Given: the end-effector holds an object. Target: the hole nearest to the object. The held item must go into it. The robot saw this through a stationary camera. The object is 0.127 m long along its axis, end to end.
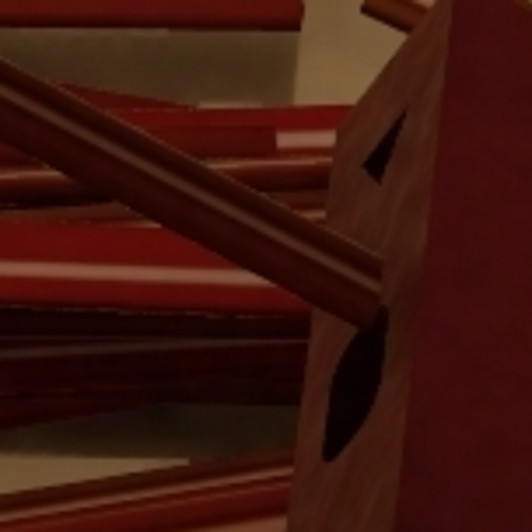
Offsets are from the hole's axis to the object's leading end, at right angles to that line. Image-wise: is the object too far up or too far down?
Too far up
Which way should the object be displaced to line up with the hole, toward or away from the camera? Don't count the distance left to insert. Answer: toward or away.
away
